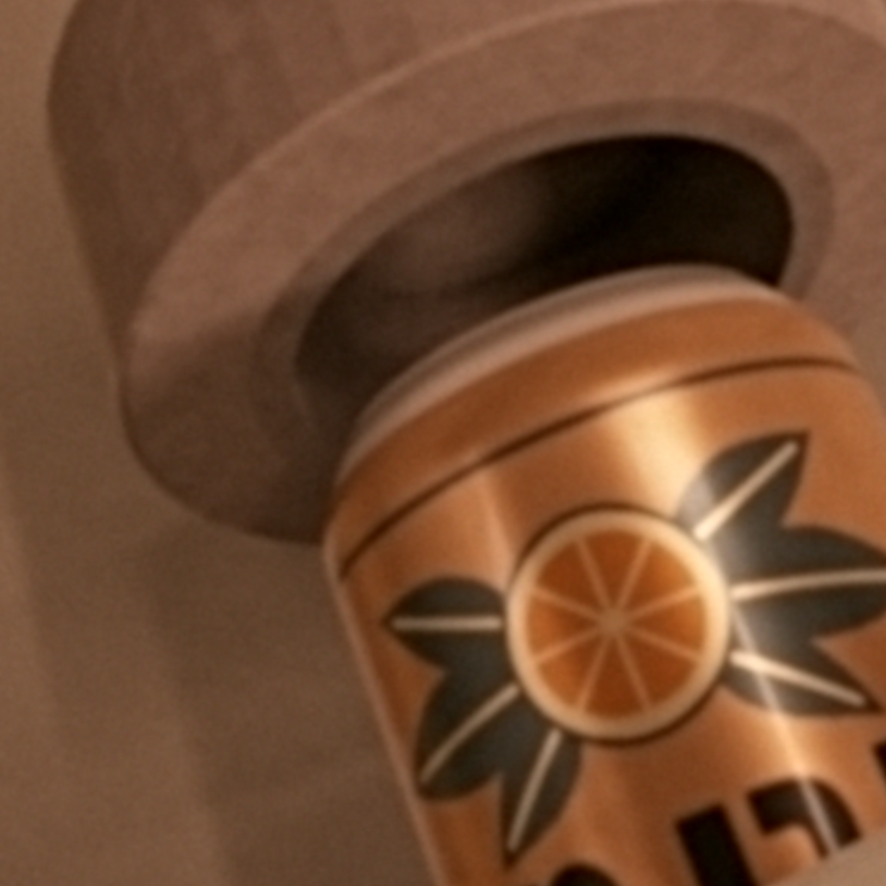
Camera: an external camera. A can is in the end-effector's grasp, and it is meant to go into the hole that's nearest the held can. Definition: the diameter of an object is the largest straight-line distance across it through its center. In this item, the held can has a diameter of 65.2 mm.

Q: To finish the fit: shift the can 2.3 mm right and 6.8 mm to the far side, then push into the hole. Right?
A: Not yet. Swing the can's back end 10.3 degrees to the near side, pivoting on its leading end. Then make that move, and guide it straight in.
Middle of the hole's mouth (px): [549, 319]
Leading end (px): [555, 382]
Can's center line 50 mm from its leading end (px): [721, 782]
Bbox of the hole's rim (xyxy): [293, 133, 794, 470]
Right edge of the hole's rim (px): [793, 213]
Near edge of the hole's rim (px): [486, 171]
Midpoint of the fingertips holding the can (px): [709, 825]
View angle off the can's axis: 70.2 degrees
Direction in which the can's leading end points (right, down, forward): [-0.35, -0.87, 0.34]
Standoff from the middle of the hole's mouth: 12.6 mm
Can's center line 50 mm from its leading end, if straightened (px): [718, 764]
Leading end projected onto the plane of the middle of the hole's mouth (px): [519, 300]
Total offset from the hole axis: 7.2 mm
